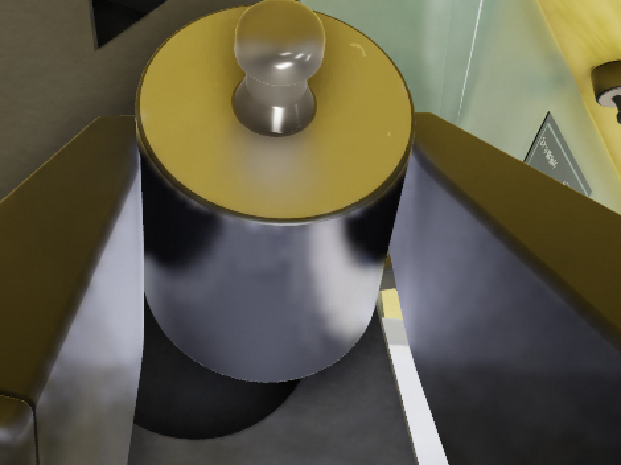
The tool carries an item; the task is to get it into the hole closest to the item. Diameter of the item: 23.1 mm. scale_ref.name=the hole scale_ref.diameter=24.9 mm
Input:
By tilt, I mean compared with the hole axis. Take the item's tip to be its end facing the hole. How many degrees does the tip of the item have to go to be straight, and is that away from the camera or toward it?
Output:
12.4°, away from the camera
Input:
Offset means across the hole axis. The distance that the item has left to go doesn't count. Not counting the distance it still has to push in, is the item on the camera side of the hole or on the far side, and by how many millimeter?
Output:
On the far side, 3.0 mm.
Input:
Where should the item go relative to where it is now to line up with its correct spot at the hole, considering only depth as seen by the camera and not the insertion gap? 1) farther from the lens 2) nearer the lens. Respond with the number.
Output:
2
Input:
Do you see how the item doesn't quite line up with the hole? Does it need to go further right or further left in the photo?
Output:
It needs to go further left.
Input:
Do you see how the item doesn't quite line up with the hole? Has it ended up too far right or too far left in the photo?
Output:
It's ended up too far right.
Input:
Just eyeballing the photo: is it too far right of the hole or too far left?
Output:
It's too far right.
